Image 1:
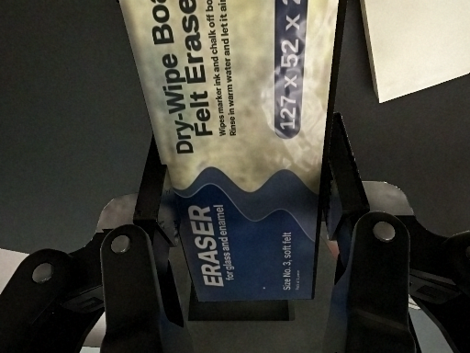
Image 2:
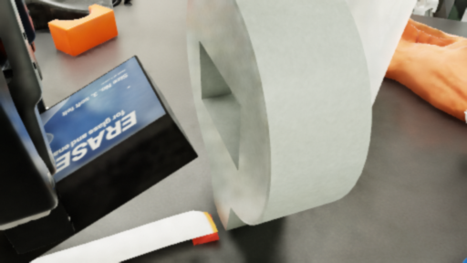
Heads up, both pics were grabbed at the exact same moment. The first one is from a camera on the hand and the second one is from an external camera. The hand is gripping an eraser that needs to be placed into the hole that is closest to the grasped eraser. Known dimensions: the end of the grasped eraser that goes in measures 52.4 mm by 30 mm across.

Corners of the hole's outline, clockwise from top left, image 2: [198, 39], [241, 106], [238, 172], [201, 99]

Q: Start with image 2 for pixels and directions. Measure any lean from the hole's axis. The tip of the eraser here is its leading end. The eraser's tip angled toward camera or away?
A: toward

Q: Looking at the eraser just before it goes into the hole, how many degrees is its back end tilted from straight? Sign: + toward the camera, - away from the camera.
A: -9.2°

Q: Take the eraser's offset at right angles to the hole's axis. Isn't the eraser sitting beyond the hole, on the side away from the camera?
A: Yes

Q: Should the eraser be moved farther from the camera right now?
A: No
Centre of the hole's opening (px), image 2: [217, 102]
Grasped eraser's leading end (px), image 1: [254, 273]
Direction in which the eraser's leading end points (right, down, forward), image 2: [0.84, -0.53, 0.07]

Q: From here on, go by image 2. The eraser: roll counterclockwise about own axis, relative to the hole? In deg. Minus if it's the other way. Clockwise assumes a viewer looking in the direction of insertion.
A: -0.9
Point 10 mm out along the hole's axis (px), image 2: [196, 106]

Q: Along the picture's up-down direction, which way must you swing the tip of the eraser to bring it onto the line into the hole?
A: Downward

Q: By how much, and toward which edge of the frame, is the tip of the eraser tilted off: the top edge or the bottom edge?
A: 20.8° toward the top edge
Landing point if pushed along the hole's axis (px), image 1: [251, 284]
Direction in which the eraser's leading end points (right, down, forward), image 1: [0.08, 0.83, 0.56]
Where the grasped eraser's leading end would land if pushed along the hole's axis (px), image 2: [213, 94]
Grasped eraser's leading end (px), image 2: [166, 103]

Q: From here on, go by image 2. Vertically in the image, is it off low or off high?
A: High
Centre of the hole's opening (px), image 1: [239, 284]
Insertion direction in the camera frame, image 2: [0.94, -0.21, 0.27]
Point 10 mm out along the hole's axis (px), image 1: [239, 280]
